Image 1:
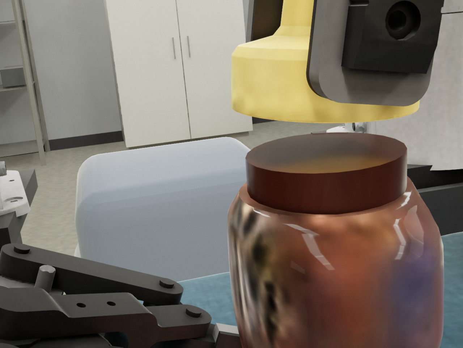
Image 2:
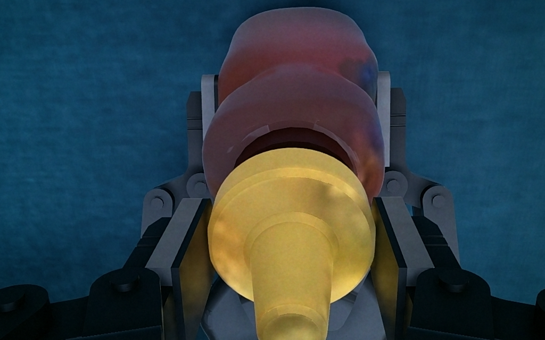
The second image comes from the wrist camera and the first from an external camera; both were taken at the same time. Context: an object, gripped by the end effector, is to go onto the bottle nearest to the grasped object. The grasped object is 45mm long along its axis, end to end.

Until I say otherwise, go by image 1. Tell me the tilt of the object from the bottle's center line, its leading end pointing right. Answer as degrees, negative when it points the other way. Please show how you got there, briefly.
Leading end at (322, 108)
10 mm back along its center line: (322, 63)
If it were straight, that would be at (320, 63)
The difference has a component of 2.2 px right
At about 4.53 px/mm, that's 2.2 / 4.53 = 0.5 mm
Its rear end leans asin(0.5 / 10) = 3° that way, so its leading end points left
=> -3
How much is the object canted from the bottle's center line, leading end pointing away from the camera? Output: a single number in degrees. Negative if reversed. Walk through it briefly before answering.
If it were straight, the object would be seen about 80° from end-on
It's seen about 80° from end-on
Its rear end leans 80 - 80 = 0°
=> 0
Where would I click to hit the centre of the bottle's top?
(323, 149)
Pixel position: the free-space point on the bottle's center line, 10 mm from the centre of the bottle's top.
(321, 106)
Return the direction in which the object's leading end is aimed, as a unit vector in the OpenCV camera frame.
[0.04, 0.96, 0.27]
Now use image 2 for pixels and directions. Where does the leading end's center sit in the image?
(291, 217)
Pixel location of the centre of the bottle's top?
(293, 199)
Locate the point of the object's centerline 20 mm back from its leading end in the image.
(291, 263)
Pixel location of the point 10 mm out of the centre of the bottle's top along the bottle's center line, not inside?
(292, 219)
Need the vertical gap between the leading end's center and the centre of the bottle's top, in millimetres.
9.6
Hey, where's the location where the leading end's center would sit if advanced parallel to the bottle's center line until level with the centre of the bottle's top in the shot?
(291, 198)
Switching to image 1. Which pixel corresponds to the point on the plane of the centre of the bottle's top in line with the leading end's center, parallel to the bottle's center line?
(324, 149)
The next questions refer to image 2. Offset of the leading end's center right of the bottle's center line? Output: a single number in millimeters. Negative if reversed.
-0.3
